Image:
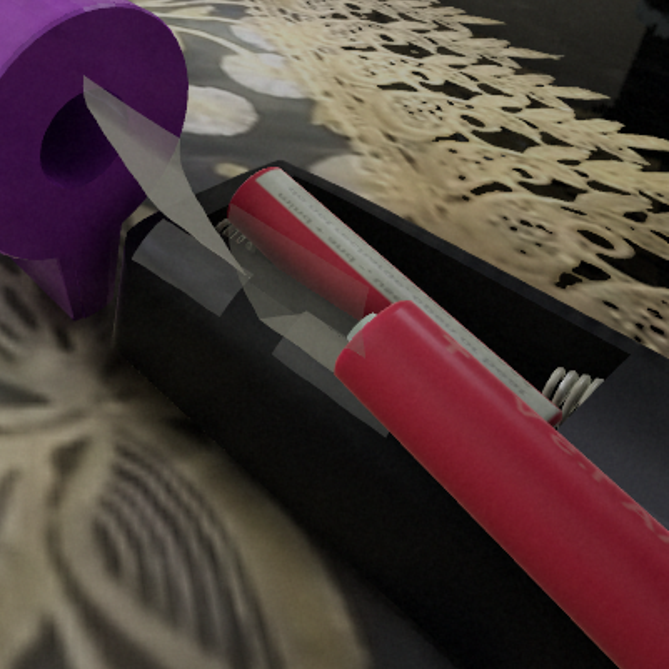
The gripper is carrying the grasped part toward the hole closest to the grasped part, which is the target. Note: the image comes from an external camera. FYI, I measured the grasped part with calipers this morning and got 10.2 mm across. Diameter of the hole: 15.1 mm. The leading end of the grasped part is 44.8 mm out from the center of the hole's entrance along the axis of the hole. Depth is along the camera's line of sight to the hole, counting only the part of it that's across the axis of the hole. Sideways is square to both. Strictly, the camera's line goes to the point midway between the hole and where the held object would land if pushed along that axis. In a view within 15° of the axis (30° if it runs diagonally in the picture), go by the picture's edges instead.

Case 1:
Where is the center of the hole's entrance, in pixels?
[85, 139]

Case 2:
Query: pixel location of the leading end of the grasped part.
[360, 326]

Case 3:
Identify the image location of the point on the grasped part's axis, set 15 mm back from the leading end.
[496, 456]

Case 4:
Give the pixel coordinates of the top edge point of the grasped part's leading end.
[397, 289]

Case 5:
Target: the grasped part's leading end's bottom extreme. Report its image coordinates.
[323, 362]

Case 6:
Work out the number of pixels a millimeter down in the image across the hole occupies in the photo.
7.3

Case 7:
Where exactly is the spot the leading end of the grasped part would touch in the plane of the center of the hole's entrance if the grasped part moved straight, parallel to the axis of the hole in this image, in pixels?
[82, 130]

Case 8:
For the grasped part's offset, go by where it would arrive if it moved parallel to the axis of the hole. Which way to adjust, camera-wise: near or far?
Far.

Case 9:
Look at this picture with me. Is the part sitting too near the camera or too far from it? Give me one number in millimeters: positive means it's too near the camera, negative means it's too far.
+1.6 mm

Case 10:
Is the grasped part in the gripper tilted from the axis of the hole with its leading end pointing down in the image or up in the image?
up

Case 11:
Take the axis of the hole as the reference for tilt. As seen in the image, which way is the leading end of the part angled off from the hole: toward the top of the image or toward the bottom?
top

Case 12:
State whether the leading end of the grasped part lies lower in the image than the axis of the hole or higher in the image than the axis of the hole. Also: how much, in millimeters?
0.7 mm higher

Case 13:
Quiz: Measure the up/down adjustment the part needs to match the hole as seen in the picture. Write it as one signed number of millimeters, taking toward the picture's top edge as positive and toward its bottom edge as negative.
-0.7 mm

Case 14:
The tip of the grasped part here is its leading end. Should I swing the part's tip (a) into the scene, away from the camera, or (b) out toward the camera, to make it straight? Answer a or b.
a
